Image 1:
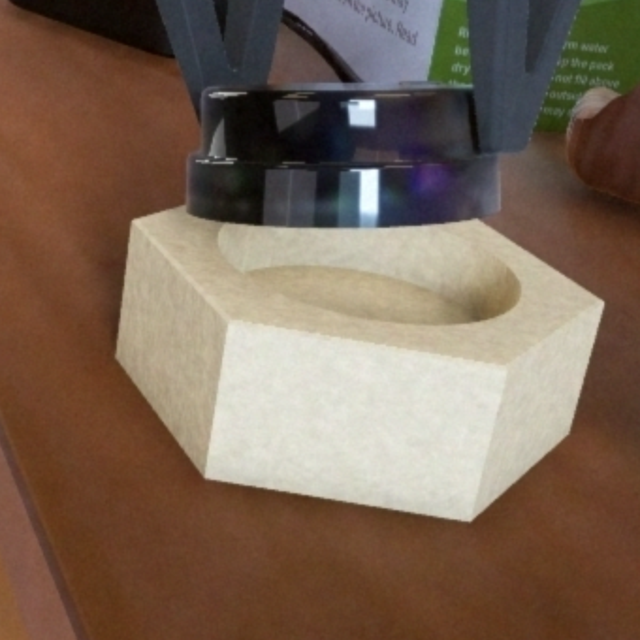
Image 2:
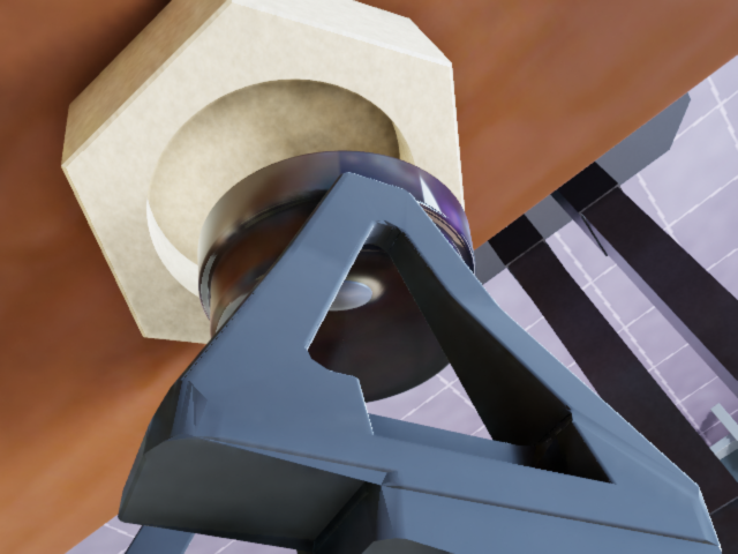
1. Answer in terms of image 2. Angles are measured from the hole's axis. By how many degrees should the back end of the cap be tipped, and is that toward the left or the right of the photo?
12°, toward the right.
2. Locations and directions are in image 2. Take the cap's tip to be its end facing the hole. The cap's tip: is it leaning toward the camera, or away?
toward
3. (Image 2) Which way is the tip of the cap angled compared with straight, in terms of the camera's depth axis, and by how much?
Toward the camera, 9°
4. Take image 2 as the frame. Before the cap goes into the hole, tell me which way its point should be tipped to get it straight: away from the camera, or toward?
Away
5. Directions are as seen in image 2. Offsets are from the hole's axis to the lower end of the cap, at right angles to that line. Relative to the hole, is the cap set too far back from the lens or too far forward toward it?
Too far back from the lens, 8.4 mm.
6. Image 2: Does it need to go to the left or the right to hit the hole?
left
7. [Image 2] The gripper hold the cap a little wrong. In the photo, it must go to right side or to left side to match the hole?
Left side
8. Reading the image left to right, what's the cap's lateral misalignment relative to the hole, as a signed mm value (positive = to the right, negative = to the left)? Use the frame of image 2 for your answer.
+6.7 mm
